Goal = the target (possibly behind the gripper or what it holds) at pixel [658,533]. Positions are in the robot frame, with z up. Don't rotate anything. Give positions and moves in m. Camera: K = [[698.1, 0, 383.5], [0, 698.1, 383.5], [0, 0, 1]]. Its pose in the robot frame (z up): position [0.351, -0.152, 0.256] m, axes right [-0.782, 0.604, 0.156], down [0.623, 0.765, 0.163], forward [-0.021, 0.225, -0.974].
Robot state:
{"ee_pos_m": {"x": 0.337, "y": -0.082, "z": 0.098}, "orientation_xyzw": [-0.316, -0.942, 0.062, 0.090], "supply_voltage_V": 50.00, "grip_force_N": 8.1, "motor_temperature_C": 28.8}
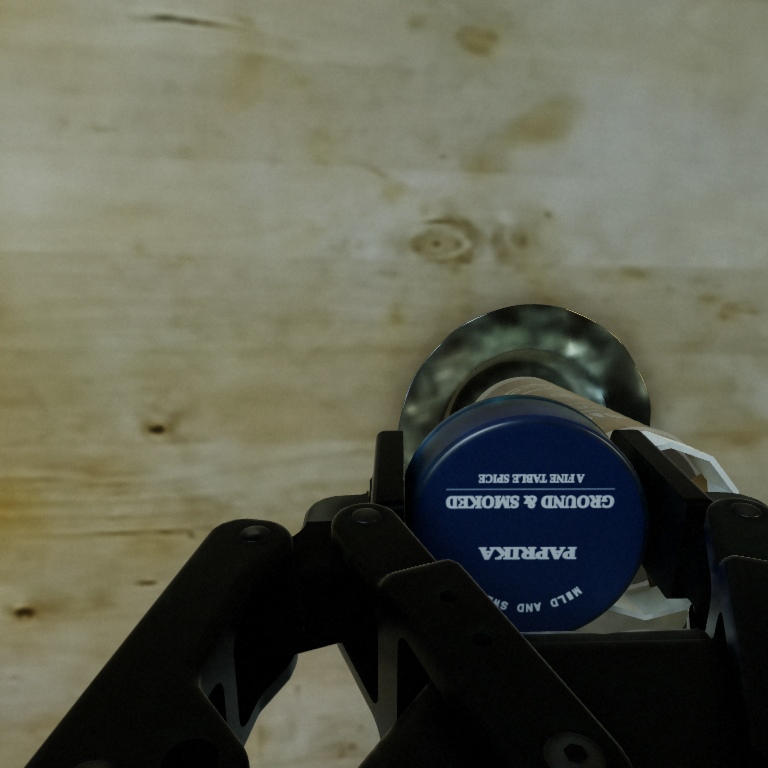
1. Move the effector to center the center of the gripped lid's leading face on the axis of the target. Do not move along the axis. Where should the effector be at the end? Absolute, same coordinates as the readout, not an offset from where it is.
{"x": 0.313, "y": -0.049, "z": 0.098}
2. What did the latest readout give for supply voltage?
50.00 V
